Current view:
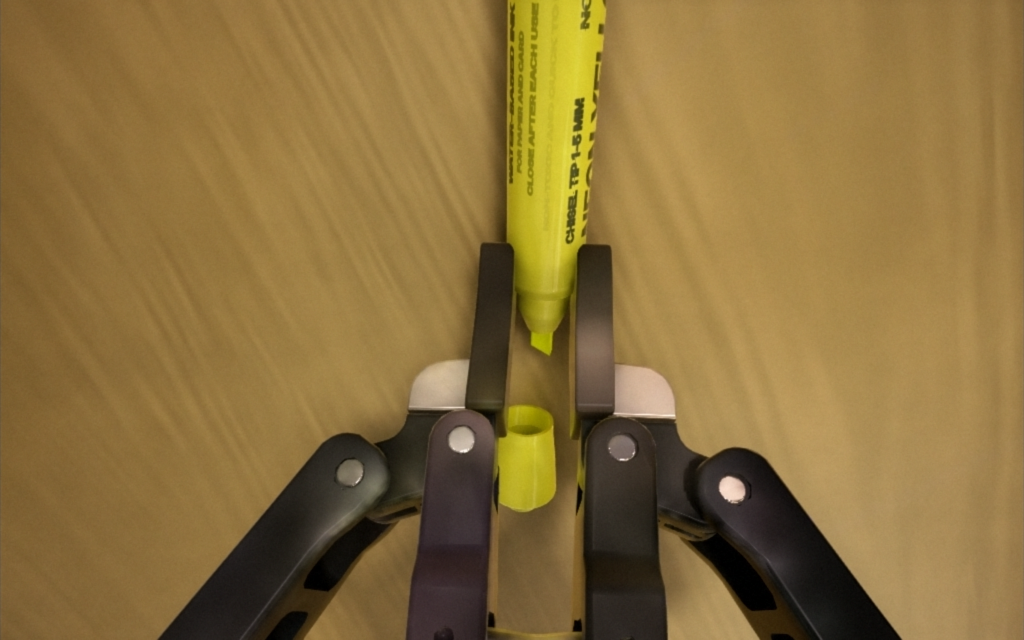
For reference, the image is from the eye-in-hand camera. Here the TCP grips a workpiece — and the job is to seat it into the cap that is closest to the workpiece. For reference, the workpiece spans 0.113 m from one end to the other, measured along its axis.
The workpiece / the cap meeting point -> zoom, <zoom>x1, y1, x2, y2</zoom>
<zoom>390, 210, 690, 510</zoom>
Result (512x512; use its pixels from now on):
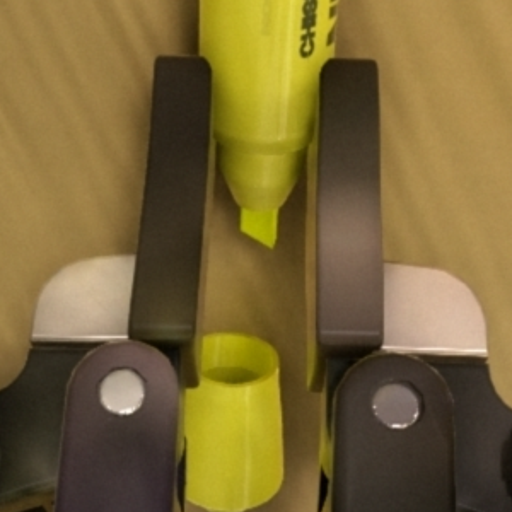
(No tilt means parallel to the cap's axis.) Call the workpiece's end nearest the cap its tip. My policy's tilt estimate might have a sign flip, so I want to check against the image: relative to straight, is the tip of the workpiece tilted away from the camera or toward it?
The tip is tilted away from the camera.
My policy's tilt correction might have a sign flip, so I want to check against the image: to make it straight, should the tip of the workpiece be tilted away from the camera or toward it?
The tip should be tilted toward the camera.
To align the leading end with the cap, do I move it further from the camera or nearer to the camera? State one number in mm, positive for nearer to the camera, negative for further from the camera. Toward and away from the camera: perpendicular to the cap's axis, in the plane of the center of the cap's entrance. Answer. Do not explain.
-3.1
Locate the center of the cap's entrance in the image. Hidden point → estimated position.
(231, 358)
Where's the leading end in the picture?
(264, 241)
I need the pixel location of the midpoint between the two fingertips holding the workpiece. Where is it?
(262, 100)
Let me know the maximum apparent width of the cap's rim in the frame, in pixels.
84 px
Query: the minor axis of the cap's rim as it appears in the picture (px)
48 px
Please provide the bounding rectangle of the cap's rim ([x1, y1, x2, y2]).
[189, 335, 273, 384]
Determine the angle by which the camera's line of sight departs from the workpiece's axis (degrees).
51°
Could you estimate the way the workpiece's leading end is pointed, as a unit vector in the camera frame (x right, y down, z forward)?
[-0.01, 0.81, 0.58]
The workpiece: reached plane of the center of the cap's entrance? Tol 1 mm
no
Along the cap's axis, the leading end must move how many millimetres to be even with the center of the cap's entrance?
22.5 mm
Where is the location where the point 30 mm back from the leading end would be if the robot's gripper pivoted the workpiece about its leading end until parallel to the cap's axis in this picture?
(276, 39)
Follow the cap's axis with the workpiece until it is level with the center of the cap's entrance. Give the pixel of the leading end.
(256, 372)
